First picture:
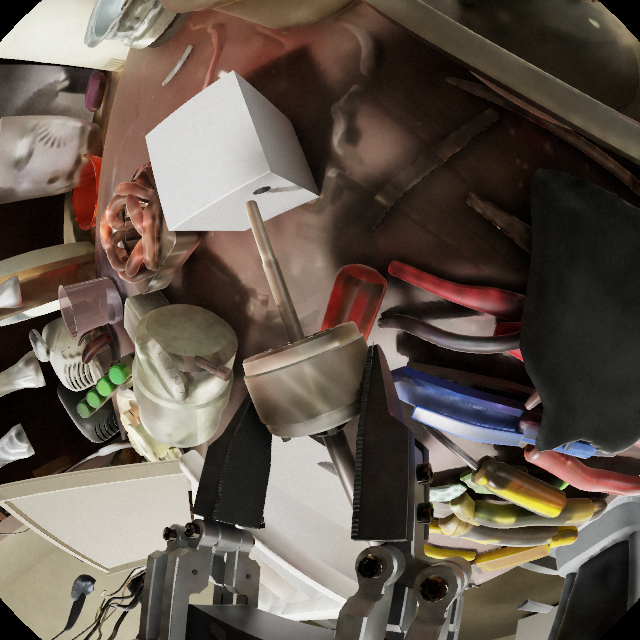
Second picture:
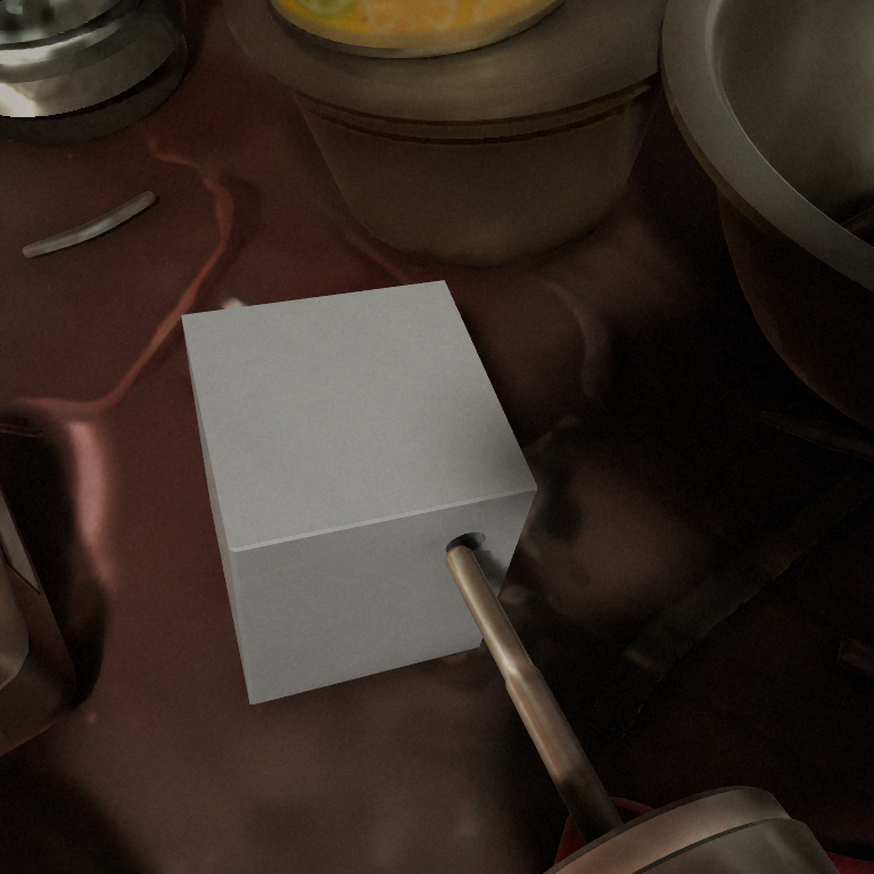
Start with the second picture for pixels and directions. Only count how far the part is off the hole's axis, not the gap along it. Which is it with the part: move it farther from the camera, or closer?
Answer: Move it farther from the camera, 6.5 mm.

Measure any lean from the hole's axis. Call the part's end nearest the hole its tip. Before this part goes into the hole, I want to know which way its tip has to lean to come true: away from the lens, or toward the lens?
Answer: Toward the lens

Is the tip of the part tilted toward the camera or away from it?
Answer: away

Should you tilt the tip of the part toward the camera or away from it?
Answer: toward

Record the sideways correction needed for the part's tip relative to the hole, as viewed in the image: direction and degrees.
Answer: Right, 6°

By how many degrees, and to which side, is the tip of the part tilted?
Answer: 6° to the left

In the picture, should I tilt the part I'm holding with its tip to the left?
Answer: No

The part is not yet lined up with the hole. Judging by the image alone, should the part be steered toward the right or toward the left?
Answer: Toward the right

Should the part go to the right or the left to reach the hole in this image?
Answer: The right

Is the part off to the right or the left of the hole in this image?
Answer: The left
